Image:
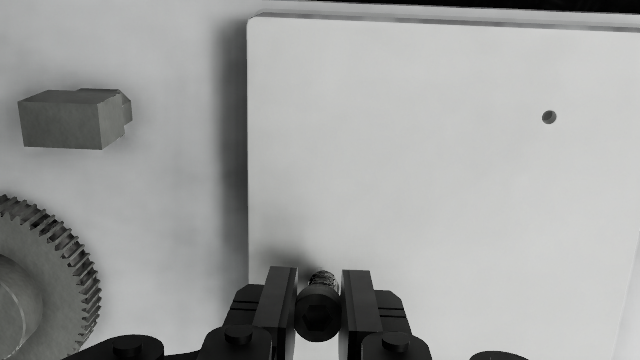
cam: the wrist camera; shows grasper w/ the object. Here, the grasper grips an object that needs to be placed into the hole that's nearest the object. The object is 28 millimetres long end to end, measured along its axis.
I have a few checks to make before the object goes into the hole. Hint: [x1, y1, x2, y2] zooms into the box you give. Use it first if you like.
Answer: [240, 220, 380, 360]
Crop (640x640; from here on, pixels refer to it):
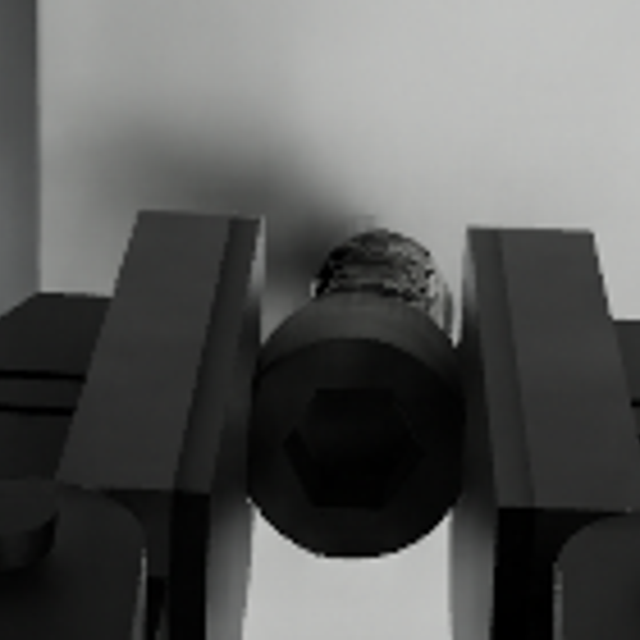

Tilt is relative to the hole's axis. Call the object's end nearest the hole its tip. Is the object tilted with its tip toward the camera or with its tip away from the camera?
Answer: It's tilted 12° with its tip away from the camera.

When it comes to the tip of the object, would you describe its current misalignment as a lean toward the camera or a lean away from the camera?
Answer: Away

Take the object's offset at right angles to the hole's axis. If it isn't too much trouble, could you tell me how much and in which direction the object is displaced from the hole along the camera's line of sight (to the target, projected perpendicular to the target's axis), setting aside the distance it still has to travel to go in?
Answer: 2 mm toward the camera

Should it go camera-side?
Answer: No.

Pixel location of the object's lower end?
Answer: (380, 291)

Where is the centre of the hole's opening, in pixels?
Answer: (380, 311)

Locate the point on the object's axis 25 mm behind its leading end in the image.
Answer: (355, 431)

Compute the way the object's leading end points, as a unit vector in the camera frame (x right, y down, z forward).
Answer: [0.06, -0.13, 0.99]

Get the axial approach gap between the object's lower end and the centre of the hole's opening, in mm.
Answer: 1 mm

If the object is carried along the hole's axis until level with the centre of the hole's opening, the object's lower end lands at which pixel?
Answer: (382, 282)

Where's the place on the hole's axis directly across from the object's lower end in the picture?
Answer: (378, 320)
